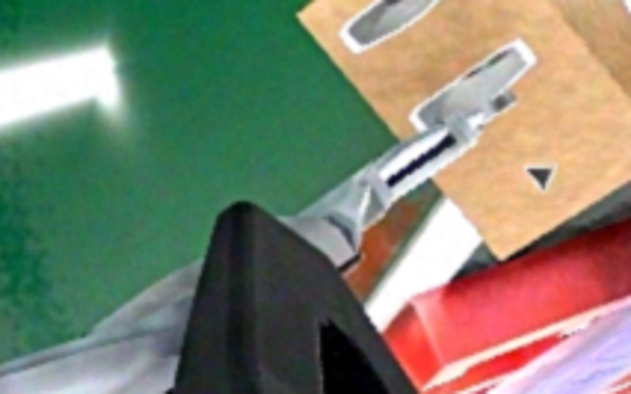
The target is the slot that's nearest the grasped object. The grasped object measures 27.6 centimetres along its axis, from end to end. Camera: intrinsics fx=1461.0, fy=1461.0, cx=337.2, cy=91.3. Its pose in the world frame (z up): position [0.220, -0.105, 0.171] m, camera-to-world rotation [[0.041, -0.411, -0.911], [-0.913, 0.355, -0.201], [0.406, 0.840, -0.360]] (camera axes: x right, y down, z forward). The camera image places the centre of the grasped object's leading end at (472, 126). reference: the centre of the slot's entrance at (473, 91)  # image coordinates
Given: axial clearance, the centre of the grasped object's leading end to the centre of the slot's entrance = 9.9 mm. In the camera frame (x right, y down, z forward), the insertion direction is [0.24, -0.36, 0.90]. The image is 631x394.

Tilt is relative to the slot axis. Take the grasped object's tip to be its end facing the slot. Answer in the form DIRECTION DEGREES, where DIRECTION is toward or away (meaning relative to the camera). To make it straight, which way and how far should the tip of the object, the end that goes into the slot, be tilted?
toward 11.9

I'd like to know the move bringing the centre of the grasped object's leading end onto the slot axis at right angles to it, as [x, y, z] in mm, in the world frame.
[1.8, 0.5, -2.7]

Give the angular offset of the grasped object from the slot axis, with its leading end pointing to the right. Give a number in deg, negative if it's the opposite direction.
+9.7

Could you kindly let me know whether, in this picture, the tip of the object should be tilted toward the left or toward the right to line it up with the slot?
The tip should be tilted toward the left.

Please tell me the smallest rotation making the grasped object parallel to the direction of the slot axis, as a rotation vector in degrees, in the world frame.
[7, -13, 4]

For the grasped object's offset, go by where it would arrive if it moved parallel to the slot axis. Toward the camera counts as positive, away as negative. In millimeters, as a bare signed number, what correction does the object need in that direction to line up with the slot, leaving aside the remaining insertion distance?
2.2

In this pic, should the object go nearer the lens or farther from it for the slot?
Nearer

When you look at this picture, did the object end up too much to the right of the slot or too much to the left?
right

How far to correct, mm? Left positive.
2.3 mm
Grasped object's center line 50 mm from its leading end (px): (393, 172)
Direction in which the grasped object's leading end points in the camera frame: [0.32, -0.12, 0.94]
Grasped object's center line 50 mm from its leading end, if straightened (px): (420, 254)
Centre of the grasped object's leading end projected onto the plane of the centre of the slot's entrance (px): (480, 106)
